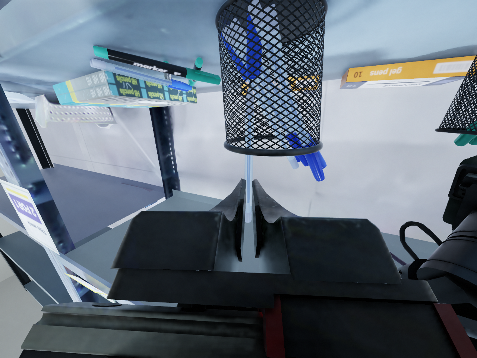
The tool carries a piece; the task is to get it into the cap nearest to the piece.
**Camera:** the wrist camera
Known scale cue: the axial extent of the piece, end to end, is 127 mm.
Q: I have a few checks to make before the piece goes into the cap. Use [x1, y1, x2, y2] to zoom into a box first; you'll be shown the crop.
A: [200, 50, 300, 150]
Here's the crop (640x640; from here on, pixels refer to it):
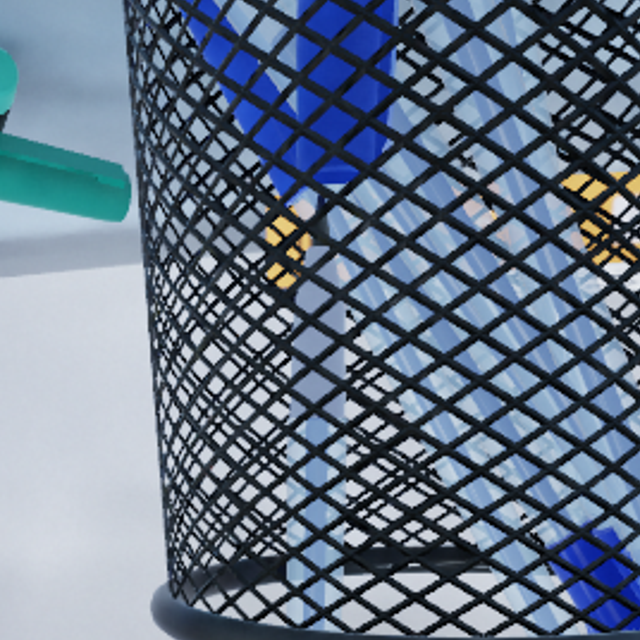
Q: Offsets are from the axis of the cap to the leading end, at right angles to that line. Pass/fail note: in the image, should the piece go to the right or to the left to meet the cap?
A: To the right
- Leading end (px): x=321, y=190
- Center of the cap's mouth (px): x=337, y=176
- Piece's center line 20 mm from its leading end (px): x=318, y=375
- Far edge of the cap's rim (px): x=337, y=183
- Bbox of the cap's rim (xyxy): [305, 169, 369, 183]
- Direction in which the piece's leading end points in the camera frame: [-0.01, -0.93, -0.36]
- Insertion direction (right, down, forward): [-0.02, -0.93, -0.37]
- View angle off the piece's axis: 79 deg
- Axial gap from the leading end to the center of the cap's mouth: 1 mm
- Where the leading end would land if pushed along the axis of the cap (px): x=321, y=176
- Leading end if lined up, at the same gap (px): x=337, y=190
